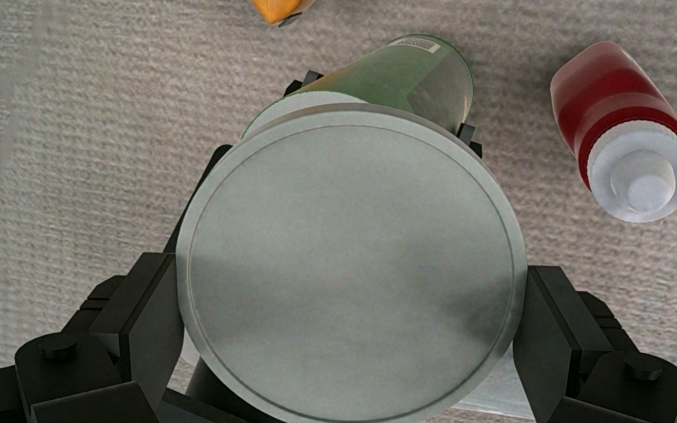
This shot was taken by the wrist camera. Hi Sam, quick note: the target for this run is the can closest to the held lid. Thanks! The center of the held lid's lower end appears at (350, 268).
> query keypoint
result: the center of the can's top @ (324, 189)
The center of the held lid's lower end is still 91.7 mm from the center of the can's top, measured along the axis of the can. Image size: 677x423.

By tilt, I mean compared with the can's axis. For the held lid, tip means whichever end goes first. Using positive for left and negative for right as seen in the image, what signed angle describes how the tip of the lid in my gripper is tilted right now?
12°
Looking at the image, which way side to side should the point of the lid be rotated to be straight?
Right
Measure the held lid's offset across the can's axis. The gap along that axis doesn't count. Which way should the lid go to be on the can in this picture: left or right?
left
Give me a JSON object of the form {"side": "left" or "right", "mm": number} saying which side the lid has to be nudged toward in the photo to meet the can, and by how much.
{"side": "left", "mm": 29.5}
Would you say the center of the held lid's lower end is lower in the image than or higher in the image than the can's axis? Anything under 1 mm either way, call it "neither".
higher
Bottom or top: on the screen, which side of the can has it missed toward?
top
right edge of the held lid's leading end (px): (519, 271)
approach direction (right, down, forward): [0.24, -0.31, 0.92]
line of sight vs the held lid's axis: 24°
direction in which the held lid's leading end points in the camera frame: [0.04, -0.33, 0.94]
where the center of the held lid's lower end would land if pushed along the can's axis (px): (414, 158)
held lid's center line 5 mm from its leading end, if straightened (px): (344, 278)
